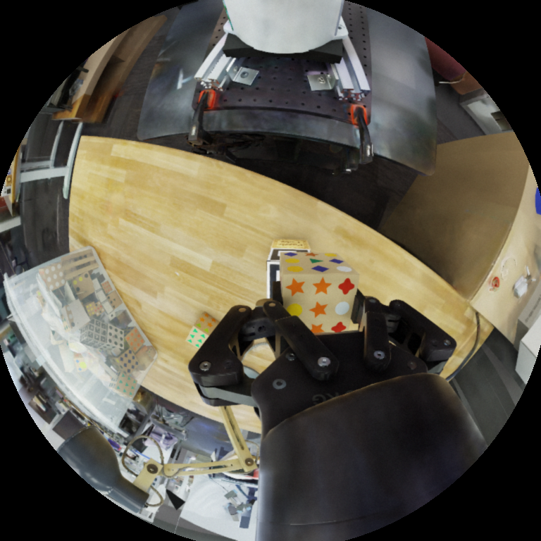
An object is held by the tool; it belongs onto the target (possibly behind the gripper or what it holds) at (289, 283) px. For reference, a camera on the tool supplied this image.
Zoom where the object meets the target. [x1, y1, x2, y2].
[240, 190, 370, 320]
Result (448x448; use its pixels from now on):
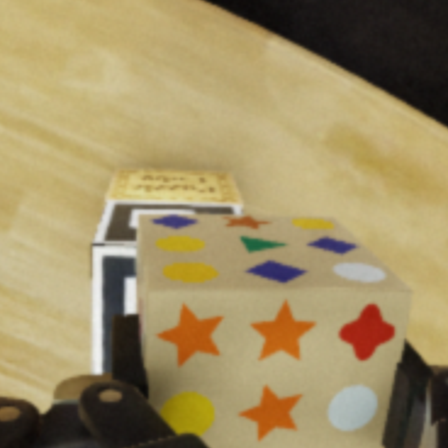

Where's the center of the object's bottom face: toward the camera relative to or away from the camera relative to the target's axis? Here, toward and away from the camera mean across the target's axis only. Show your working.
Leading end at [233, 308], target at [170, 322]
Gap along the axis ≈ 32.1 mm
Pushed straight on, it lands at [225, 268]
Its miss has a component of 48.8 px toward the camera
Scale that way ≈ 2.69 px/mm
Offset = 48.8 / 2.69 = 18.1 mm
Answer: toward

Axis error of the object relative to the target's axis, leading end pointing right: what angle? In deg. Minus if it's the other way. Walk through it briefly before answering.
Leading end at [233, 308]
50 mm back along its center line: [266, 396]
If it were straight, that would be at [250, 401]
The difference has a component of 16.8 px right
At about 4.42 px/mm, that's 16.8 / 4.42 = 3.8 mm
Its back end leans asin(3.8 / 50) = 4° that way, so its leading end points left
Answer: -4

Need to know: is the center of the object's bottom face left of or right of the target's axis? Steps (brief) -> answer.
Leading end at [233, 308], target at [170, 322]
Gap along the axis ≈ 32.1 mm
Pushed straight on, it lands at [225, 268]
Its miss has a component of 58.6 px right
Scale that way ≈ 2.93 px/mm
Offset = 58.6 / 2.93 = 20.0 mm
Answer: right
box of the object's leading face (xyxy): [134, 212, 336, 393]
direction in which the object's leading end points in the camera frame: [0.02, -0.35, 0.94]
